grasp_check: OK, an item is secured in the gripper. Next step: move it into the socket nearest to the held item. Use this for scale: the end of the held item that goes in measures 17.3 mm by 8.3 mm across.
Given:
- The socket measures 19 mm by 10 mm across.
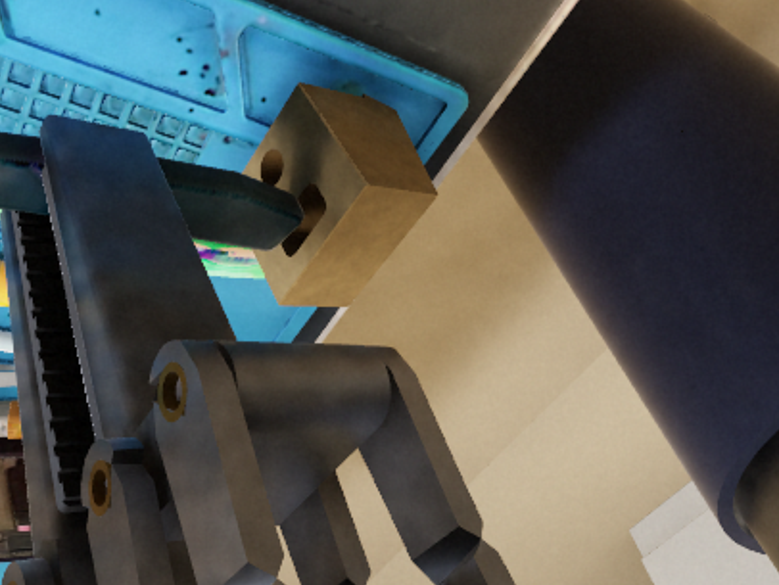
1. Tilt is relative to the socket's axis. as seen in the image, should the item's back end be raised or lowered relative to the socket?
it should be lowered.
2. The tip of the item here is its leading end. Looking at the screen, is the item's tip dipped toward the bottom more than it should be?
Yes
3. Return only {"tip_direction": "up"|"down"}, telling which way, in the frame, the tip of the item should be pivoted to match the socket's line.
{"tip_direction": "up"}
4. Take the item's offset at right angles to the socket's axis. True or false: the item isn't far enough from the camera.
True
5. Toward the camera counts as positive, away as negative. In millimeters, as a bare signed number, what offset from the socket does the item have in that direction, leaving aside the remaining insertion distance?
2
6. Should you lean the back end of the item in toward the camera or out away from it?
toward
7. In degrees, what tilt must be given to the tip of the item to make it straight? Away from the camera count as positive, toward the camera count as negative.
+2°
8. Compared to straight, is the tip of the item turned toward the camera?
Yes
